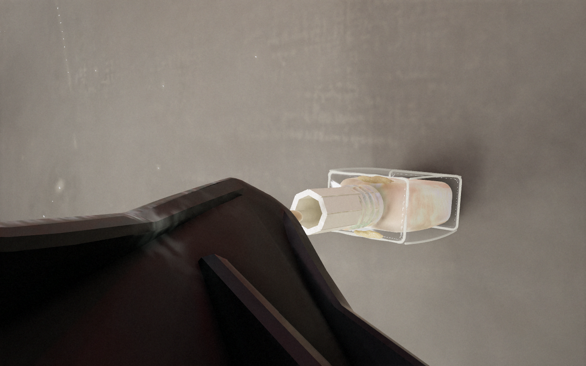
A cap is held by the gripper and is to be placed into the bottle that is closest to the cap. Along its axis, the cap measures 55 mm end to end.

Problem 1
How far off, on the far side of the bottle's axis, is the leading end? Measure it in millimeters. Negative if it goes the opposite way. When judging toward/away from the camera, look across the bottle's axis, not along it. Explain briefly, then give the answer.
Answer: Leading end at (296, 214), bottle at (308, 212)
Gap along the axis ≈ 5.3 mm
Pushed straight in, it lands at (310, 212)
Its miss has a component of 1.7 px to the near side
Scale that way ≈ 3.3 px/mm
Offset = 1.7 / 3.3 = 0.5 mm
So: -0.5
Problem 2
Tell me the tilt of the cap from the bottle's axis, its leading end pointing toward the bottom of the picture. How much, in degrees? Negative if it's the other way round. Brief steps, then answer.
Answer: Leading end at (296, 214)
10 mm back along its center line: (283, 222)
If it were straight, that would be at (269, 217)
The difference has a component of 6.4 px toward the bottom of the picture
At about 4.54 px/mm, that's 6.4 / 4.54 = 1.4 mm
Its back end leans asin(1.4 / 10) = 8° that way, so its leading end points toward the top of the picture
So: -8
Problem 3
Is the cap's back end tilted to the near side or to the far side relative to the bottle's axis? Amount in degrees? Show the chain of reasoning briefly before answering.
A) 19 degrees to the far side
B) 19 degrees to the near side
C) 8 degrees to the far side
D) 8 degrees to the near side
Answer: Leading end at (296, 214)
10 mm back along its center line: (283, 222)
If it were straight, that would be at (269, 217)
The difference has a component of 11.2 px to the near side
At about 3.48 px/mm, that's 11.2 / 3.48 = 3.2 mm
Its back end leans asin(3.2 / 10) = 19° that way, so its leading end points to the far side
So: B
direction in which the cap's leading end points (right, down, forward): [0.31, -0.13, 0.94]
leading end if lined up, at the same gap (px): (295, 213)
